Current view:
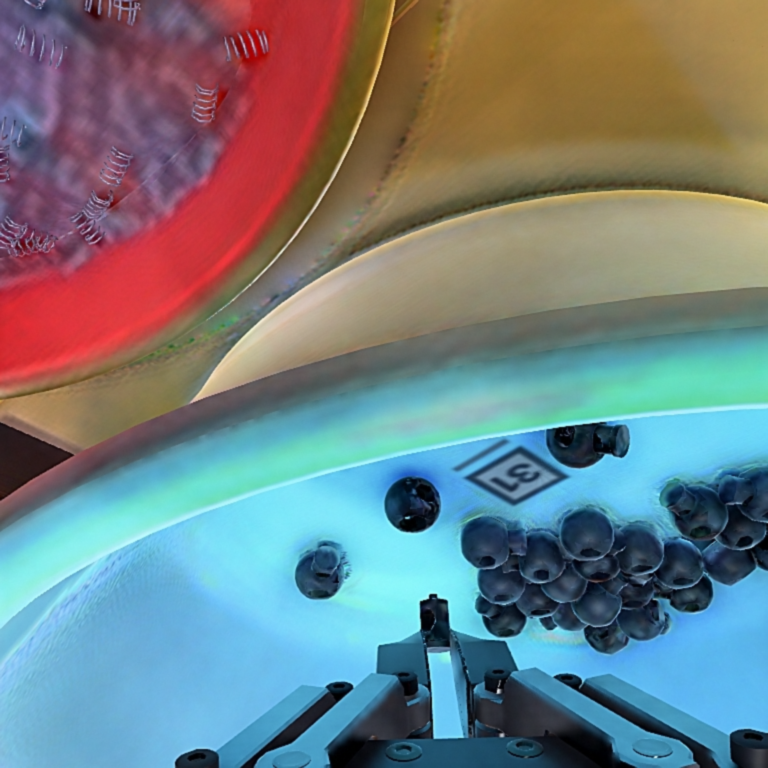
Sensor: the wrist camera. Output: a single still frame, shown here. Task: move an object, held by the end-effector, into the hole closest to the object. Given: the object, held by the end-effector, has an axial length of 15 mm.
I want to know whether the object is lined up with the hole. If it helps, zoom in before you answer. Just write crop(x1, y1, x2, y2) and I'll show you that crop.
crop(330, 450, 550, 670)
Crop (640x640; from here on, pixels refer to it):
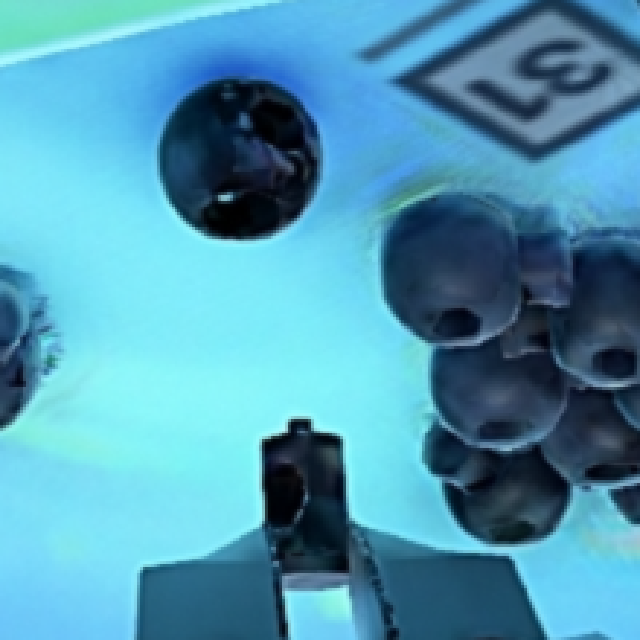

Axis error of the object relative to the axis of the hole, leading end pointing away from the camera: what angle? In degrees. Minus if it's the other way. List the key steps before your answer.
Leading end at (300, 420)
10 mm back along its center line: (306, 524)
If it were straight, that would be at (306, 517)
The difference has a component of 8.9 px farther from the camera
At about 4.35 px/mm, that's 8.9 / 4.35 = 2.0 mm
Its tail end leans asin(2.0 / 10) = 12° that way, so its leading end points closer to the camera
Answer: -12

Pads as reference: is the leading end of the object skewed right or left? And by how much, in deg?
0 deg

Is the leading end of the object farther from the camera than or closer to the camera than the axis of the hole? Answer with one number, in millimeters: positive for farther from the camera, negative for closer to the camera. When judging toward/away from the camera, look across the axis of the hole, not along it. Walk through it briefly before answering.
Leading end at (300, 420), hole at (242, 214)
Gap along the axis ≈ 25.9 mm
Pushed straight in, it lands at (284, 194)
Its miss has a component of 18.1 px closer to the camera
Scale that way ≈ 4.9 px/mm
Offset = 18.1 / 4.9 = 3.7 mm
Answer: -3.7

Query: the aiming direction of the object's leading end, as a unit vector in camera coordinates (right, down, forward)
[-0.03, -0.87, 0.49]

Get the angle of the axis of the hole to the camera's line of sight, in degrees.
59 deg
